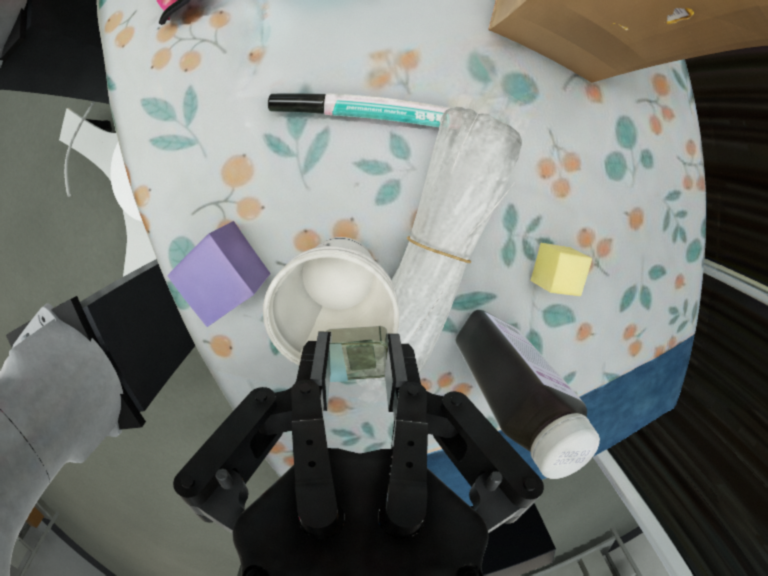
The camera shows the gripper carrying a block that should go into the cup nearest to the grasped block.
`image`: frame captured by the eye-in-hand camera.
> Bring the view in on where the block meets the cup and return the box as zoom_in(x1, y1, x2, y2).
zoom_in(200, 140, 550, 490)
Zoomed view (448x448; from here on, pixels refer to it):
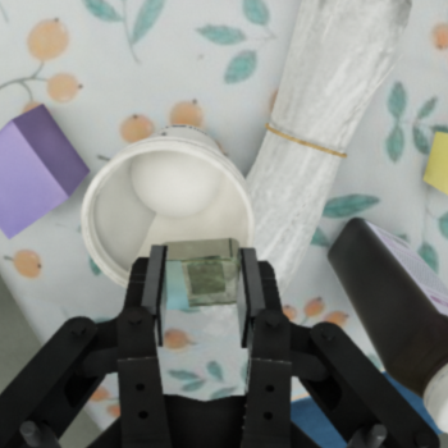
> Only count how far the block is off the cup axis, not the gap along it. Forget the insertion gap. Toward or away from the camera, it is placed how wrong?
Too far away from the camera
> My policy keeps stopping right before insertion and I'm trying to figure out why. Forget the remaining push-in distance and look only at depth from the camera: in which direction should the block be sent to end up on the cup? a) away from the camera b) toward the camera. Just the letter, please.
b
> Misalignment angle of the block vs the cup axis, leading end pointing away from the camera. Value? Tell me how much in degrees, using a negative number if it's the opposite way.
-10
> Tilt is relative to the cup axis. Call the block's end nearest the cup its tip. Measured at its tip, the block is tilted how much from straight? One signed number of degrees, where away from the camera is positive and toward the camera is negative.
-10°
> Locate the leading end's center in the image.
(202,262)
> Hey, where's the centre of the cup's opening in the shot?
(167,230)
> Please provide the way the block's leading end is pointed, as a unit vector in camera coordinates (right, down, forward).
[-0.05, -0.49, 0.87]
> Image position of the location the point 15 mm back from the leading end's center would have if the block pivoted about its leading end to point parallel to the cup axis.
(202,280)
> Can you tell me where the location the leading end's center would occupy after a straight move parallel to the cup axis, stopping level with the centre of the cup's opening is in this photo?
(202,257)
